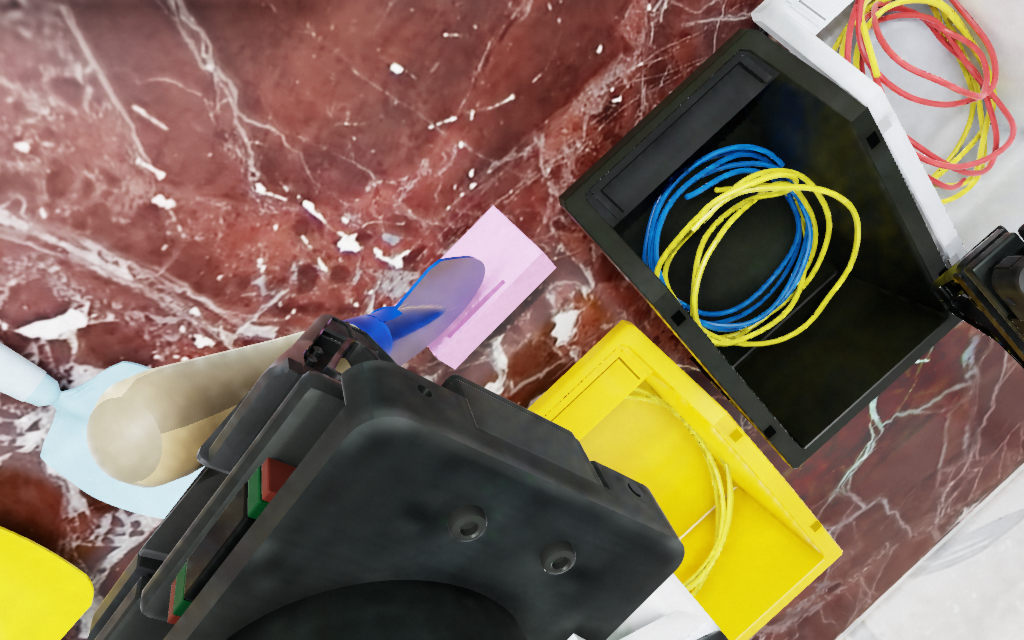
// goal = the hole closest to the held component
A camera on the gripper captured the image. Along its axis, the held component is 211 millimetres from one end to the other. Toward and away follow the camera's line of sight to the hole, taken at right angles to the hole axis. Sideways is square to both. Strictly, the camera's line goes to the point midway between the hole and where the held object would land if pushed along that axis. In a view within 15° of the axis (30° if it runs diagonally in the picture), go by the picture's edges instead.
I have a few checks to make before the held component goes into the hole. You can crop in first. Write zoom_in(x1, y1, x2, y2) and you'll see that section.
zoom_in(250, 80, 610, 440)
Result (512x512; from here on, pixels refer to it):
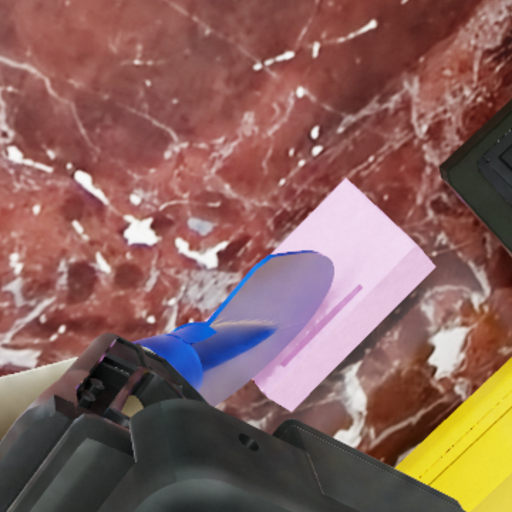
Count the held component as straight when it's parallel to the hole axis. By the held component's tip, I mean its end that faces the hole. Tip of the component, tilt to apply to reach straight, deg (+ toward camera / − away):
22°
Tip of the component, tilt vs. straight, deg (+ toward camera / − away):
-22°
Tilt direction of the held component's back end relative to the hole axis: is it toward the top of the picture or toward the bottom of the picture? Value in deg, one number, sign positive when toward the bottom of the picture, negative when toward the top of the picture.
15
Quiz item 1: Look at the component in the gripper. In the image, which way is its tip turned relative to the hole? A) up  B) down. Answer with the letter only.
A
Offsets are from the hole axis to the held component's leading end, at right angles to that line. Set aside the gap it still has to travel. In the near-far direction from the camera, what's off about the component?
It's too near the camera.
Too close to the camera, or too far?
Too close.
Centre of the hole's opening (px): [320, 325]
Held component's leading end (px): [307, 320]
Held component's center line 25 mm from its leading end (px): [280, 328]
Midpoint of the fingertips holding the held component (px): [98, 401]
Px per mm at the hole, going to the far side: 2.7
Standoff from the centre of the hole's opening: 9.9 mm
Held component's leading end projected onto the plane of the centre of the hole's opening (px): [320, 330]
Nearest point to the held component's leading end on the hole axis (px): [307, 314]
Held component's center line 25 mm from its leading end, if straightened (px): [271, 291]
